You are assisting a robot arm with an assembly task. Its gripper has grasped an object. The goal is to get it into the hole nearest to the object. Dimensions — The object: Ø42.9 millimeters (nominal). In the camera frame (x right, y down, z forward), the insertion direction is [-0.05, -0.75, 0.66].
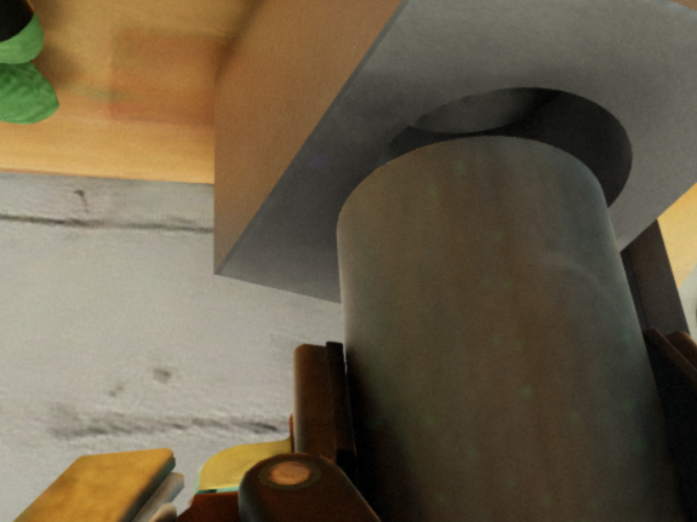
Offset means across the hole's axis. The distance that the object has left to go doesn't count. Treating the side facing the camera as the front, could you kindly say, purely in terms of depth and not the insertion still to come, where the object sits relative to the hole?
In front of it
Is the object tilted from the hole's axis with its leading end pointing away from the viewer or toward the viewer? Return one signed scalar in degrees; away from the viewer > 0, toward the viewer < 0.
-1
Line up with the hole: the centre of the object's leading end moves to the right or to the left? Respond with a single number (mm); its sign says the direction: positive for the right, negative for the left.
6.5
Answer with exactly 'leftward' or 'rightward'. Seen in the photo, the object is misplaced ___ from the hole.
leftward
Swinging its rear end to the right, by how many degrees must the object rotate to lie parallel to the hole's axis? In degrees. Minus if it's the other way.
1
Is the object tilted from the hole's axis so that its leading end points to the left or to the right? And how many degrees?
1° right
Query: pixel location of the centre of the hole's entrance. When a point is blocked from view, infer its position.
(500, 180)
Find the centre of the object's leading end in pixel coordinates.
(469, 223)
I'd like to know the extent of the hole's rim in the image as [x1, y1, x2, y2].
[371, 88, 631, 258]
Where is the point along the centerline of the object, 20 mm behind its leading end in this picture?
(487, 329)
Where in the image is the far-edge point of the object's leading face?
(485, 294)
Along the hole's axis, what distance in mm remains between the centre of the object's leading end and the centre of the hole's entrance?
13.5 mm
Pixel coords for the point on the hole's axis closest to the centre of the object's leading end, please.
(514, 242)
